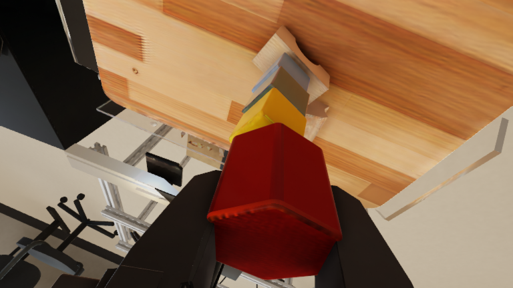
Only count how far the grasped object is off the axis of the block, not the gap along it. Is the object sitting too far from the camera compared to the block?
No
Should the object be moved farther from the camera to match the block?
Yes
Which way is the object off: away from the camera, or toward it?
toward
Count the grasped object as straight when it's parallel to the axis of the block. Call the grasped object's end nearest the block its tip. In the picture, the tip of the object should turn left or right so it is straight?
right
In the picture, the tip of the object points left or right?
left
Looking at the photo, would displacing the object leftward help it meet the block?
Yes
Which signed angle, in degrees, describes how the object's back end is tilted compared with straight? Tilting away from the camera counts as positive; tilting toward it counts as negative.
-6.6°
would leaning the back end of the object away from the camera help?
yes
